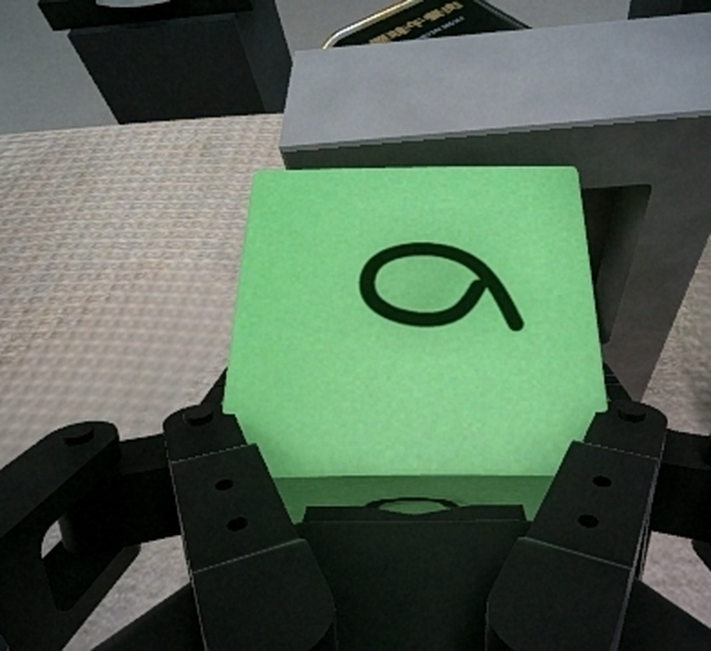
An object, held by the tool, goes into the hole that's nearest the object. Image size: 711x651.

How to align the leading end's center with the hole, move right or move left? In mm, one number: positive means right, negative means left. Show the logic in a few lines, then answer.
Leading end at [416, 249], hole at [501, 286]
Gap along the axis ≈ 6.5 mm
Pushed straight in, it lands at [415, 231]
Its miss has a component of 81.1 px left
Scale that way ≈ 3.46 px/mm
Offset = 81.1 / 3.46 = 23.4 mm
Answer: 23.4
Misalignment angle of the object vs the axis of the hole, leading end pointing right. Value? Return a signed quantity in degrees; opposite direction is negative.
2
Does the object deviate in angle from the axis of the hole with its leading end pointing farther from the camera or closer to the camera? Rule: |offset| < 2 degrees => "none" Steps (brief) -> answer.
Leading end at [416, 249]
50 mm back along its center line: [415, 432]
If it were straight, that would be at [420, 417]
The difference has a component of 17.3 px farther from the camera
At about 2.03 px/mm, that's 17.3 / 2.03 = 8.5 mm
Its rear end leans asin(8.5 / 50) = 10° that way, so its leading end points closer to the camera
Answer: closer
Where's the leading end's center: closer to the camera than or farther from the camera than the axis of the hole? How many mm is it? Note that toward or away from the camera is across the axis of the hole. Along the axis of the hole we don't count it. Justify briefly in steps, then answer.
Leading end at [416, 249], hole at [501, 286]
Gap along the axis ≈ 6.5 mm
Pushed straight in, it lands at [415, 231]
Its miss has a component of 61.0 px closer to the camera
Scale that way ≈ 2.29 px/mm
Offset = 61.0 / 2.29 = 26.6 mm
Answer: 26.6 mm closer
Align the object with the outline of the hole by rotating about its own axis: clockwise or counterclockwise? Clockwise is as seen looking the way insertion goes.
counterclockwise
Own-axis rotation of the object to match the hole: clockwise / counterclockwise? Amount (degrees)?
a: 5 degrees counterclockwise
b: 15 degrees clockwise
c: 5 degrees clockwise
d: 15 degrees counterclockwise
a
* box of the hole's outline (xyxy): [357, 183, 654, 359]
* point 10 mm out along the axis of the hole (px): [505, 312]
